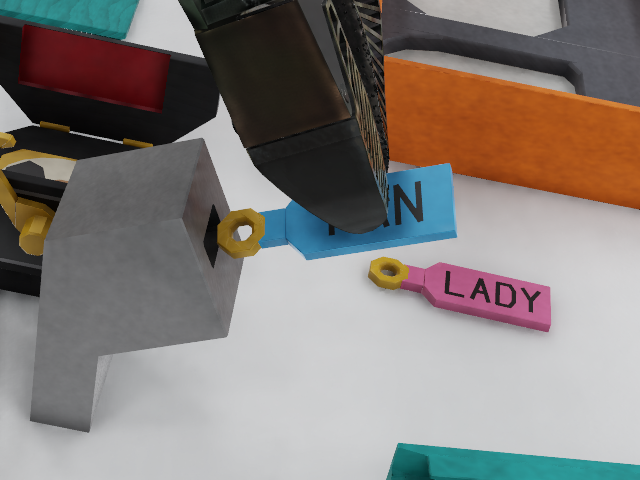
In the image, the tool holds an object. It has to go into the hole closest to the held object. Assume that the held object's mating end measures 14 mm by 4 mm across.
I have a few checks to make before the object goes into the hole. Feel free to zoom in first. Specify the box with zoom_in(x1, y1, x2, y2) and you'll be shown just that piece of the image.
zoom_in(150, 130, 350, 330)
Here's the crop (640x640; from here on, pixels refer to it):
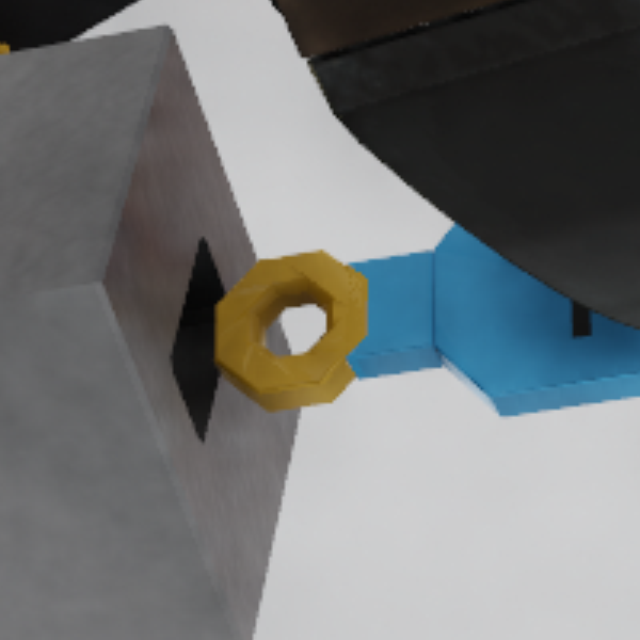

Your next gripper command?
Twist the object 22.2° clockwise, as seen from its back end. Then slide it straight in.
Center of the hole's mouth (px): [202, 338]
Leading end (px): [220, 342]
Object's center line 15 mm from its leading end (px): [383, 316]
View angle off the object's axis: 73.7°
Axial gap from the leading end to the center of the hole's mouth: 1.5 mm
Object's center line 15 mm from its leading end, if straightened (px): [383, 315]
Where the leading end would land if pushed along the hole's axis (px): [203, 345]
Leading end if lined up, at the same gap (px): [218, 335]
